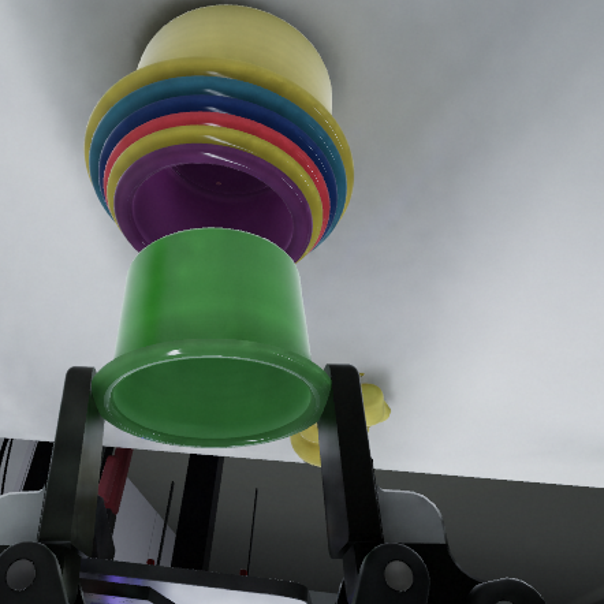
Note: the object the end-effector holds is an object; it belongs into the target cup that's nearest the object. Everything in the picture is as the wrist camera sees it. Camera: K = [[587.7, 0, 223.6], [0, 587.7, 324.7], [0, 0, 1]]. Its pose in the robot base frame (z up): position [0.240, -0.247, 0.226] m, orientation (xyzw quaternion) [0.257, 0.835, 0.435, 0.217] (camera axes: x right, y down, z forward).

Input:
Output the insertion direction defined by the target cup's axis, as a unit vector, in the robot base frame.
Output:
[0.00, 0.00, -1.00]
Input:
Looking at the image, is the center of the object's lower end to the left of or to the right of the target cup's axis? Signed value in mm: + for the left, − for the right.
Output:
-3.2
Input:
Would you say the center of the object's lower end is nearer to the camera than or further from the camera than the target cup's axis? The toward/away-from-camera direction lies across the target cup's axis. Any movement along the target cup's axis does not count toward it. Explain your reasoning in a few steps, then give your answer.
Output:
Leading end at [213, 278], target cup at [211, 228]
Gap along the axis ≈ 24.5 mm
Pushed straight in, it lands at [226, 209]
Its miss has a component of 21.3 px nearer to the camera
Scale that way ≈ 2.33 px/mm
Offset = 21.3 / 2.33 = 9.1 mm
=> nearer
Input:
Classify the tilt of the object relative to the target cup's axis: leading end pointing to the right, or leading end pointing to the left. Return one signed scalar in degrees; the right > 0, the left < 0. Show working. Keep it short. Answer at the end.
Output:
Leading end at [213, 278]
30 mm back along its center line: [212, 381]
If it were straight, that would be at [194, 380]
The difference has a component of 17.9 px to the right
At about 4.26 px/mm, that's 17.9 / 4.26 = 4.2 mm
Its rear end leans asin(4.2 / 30) = 8° that way, so its leading end points to the left
=> -8
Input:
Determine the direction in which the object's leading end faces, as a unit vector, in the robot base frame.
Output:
[0.11, -0.09, -0.99]
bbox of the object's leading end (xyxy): [131, 223, 295, 322]
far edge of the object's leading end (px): [204, 321]
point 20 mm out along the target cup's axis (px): [200, 282]
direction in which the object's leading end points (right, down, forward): [0.00, -0.85, 0.53]
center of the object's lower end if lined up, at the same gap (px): [197, 295]
